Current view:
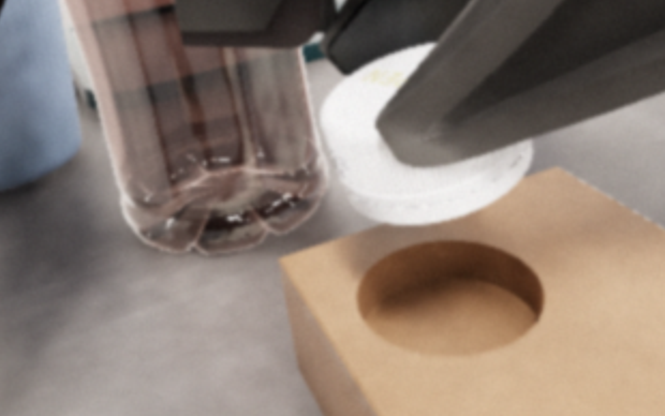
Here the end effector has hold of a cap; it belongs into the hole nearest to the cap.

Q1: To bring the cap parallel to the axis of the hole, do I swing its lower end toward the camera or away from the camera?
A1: toward
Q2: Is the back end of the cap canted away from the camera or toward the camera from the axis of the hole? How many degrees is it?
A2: toward, 4.5°
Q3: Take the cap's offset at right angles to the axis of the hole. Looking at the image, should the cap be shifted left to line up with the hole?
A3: No
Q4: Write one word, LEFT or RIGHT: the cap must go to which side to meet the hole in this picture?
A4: RIGHT
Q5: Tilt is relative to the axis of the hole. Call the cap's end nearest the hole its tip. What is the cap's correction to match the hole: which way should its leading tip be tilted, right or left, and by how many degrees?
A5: Left, 10.9 degrees
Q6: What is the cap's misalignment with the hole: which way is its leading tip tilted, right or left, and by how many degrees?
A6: Right, 10.9 degrees
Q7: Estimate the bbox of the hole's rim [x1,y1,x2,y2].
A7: [357, 240, 543, 356]
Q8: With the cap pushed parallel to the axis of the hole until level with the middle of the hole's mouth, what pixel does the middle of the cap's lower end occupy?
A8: (443, 294)
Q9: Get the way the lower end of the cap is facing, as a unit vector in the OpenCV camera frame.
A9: [0.32, 0.82, 0.48]
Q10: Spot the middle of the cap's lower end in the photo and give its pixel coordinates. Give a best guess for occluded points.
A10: (436, 166)
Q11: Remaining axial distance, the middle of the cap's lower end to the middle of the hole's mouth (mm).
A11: 26 mm
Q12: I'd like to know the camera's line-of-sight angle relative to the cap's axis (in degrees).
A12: 58.5°
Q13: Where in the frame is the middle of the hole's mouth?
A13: (448, 291)
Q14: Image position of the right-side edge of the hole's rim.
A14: (543, 289)
